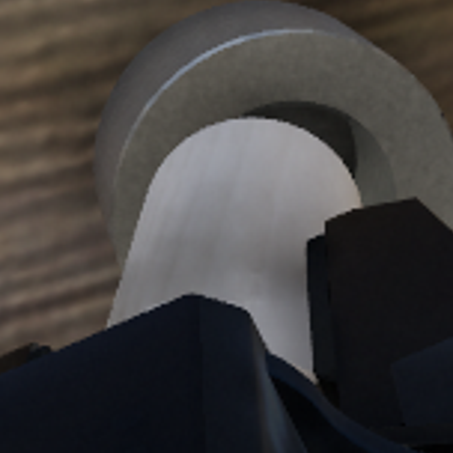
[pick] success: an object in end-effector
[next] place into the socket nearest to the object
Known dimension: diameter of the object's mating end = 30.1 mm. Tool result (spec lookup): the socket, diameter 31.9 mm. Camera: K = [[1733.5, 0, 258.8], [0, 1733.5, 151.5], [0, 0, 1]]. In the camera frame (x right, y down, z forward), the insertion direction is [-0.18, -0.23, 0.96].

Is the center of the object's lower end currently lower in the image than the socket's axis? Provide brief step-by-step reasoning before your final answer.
Leading end at (253, 225), socket at (290, 207)
Gap along the axis ≈ 17.0 mm
Pushed straight in, it lands at (232, 194)
Its miss has a component of 16.2 px up in the image
Scale that way ≈ 6.64 px/mm
Offset = 16.2 / 6.64 = 2.4 mm
So: no
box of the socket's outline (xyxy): [182, 101, 396, 311]
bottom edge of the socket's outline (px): (290, 311)
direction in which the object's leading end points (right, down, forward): [0.01, -0.23, 0.97]
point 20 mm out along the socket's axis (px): (319, 246)
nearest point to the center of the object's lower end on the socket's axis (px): (315, 240)
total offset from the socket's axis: 8.9 mm
